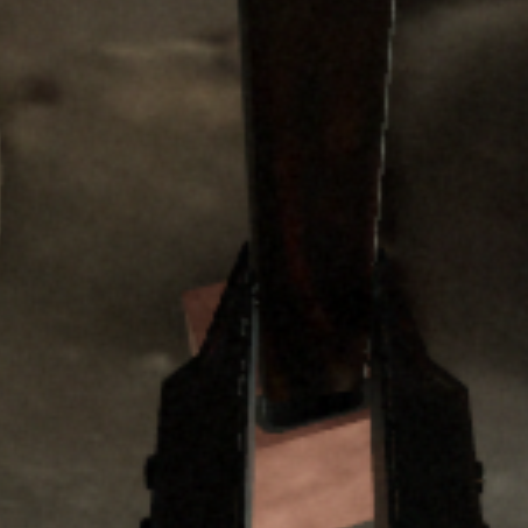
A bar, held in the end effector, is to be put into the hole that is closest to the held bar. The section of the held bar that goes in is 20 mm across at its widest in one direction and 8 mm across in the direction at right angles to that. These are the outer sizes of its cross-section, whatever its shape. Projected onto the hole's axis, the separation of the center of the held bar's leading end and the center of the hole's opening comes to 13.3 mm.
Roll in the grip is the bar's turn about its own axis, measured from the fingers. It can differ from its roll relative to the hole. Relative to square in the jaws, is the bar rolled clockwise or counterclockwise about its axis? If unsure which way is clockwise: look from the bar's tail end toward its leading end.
Counterclockwise

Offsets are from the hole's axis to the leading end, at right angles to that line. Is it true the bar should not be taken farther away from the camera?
No

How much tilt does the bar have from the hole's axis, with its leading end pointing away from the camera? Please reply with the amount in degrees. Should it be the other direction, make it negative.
-1

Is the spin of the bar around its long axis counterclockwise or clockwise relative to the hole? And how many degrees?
Clockwise, 6°

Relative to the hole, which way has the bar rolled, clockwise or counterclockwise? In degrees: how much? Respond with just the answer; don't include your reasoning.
Clockwise, 6°

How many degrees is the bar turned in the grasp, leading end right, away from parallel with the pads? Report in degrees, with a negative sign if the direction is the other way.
1
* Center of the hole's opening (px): (313, 401)
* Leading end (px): (312, 379)
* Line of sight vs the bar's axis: 37°
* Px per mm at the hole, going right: 5.0
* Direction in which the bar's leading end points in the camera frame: [-0.03, 0.61, 0.79]
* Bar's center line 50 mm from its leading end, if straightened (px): (310, 177)
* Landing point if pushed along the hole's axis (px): (313, 418)
